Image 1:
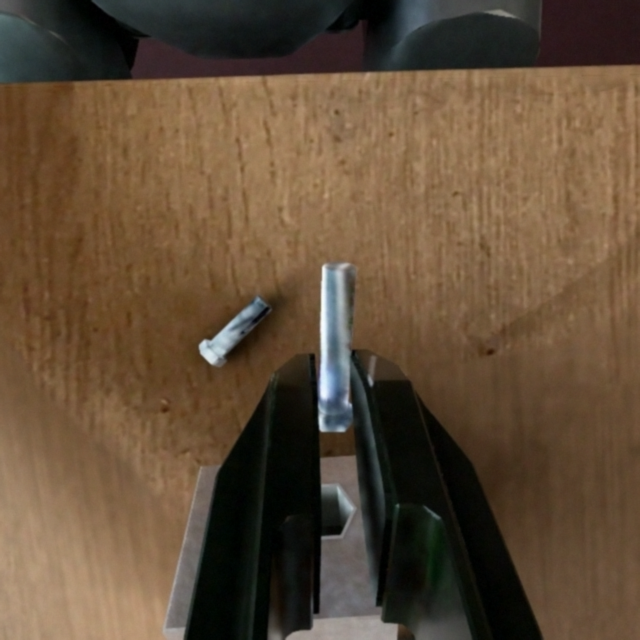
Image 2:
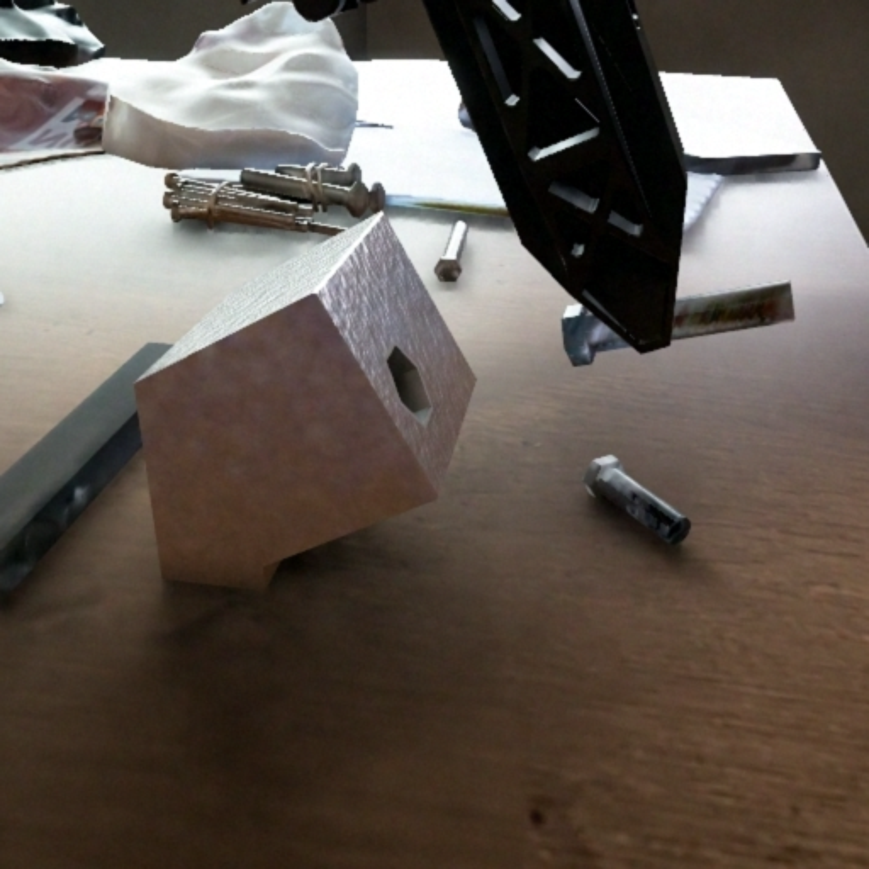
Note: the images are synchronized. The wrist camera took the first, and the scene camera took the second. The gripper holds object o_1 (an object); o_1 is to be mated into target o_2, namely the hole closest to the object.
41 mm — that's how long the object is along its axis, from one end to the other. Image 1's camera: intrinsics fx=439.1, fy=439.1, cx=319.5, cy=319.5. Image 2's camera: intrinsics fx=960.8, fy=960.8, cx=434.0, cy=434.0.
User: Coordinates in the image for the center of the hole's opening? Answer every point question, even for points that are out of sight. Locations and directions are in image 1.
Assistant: [324, 510]

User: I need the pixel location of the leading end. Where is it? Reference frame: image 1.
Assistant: [332, 420]

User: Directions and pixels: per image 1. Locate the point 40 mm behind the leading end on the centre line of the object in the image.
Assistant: [340, 268]

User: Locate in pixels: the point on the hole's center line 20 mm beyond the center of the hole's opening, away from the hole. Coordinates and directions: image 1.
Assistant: [319, 468]

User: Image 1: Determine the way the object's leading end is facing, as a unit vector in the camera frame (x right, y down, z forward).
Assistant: [-0.03, 0.92, 0.39]

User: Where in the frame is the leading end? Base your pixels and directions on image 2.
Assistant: [568, 336]

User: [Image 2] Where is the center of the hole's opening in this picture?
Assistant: [409, 384]

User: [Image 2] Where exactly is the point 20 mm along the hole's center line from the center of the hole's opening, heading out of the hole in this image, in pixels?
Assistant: [494, 346]

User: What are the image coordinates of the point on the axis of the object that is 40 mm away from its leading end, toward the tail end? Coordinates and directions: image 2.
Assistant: [788, 300]

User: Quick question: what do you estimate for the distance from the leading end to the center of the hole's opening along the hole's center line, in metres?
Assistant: 0.0353 m

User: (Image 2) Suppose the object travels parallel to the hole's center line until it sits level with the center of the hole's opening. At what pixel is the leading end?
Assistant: [411, 404]

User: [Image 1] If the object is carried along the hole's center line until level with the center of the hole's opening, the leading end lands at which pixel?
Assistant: [339, 500]

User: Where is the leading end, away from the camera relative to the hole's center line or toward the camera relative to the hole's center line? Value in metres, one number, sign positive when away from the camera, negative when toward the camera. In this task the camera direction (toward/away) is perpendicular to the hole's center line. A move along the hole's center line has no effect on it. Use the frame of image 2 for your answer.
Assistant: -0.0035

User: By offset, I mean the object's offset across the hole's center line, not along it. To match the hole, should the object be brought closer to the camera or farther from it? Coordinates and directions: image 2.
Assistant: Farther

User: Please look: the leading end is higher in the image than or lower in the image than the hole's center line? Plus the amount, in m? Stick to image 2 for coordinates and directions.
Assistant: lower, 0.0041 m

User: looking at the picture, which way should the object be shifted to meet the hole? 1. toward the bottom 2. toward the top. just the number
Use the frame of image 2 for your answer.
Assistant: 2

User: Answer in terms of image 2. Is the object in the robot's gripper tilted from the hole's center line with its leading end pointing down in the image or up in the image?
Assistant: up

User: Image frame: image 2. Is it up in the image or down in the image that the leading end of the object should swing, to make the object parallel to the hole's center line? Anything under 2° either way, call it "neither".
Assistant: down
